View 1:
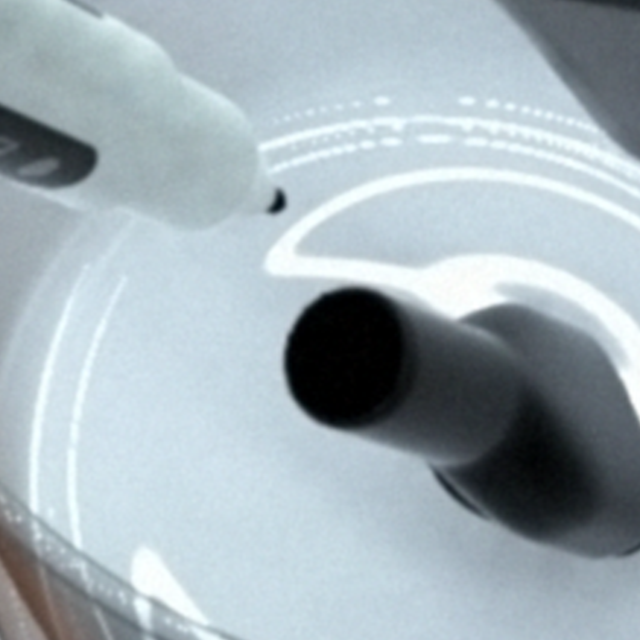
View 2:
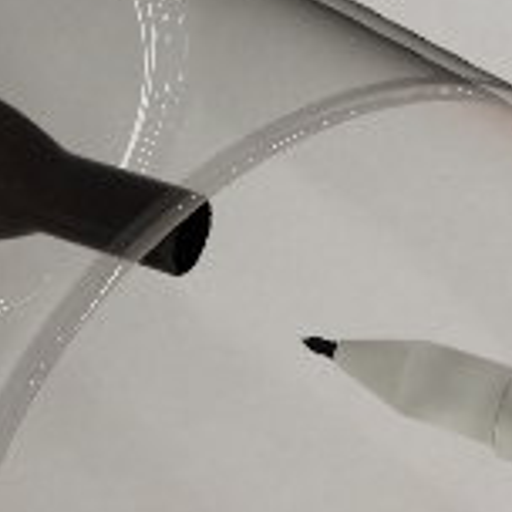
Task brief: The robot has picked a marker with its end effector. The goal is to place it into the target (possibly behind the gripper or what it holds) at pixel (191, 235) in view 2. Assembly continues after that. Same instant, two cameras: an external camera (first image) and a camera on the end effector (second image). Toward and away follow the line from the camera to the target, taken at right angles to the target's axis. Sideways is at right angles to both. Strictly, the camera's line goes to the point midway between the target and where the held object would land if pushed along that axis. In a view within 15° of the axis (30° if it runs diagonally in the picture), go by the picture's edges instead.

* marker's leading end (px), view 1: (286, 207)
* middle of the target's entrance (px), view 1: (345, 356)
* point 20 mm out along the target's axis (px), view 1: (205, 306)
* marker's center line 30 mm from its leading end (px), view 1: (68, 103)
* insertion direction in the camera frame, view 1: [0.41, 0.10, 0.91]
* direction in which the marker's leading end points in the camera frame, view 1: [0.35, 0.09, 0.93]
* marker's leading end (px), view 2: (299, 338)
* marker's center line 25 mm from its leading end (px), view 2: (505, 407)
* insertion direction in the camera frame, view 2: [-0.92, -0.25, 0.29]
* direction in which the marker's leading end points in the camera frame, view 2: [-0.90, -0.24, 0.35]
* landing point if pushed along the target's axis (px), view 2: (162, 294)
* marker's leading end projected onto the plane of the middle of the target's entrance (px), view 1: (403, 257)
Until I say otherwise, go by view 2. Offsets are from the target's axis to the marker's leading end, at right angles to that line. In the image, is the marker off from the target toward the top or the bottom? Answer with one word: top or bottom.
bottom
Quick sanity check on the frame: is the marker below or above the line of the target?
Below
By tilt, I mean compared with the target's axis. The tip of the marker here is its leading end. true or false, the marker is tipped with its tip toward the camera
false
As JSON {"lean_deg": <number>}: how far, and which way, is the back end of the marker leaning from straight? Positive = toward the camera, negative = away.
{"lean_deg": 4}
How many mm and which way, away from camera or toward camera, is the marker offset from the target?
2.7 mm toward the camera.
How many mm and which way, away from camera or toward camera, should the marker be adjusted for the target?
2.7 mm away from the camera.
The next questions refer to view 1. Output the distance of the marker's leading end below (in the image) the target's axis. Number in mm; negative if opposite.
-7.8
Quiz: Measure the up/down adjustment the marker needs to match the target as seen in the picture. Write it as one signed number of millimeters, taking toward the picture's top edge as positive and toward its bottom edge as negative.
-7.8 mm
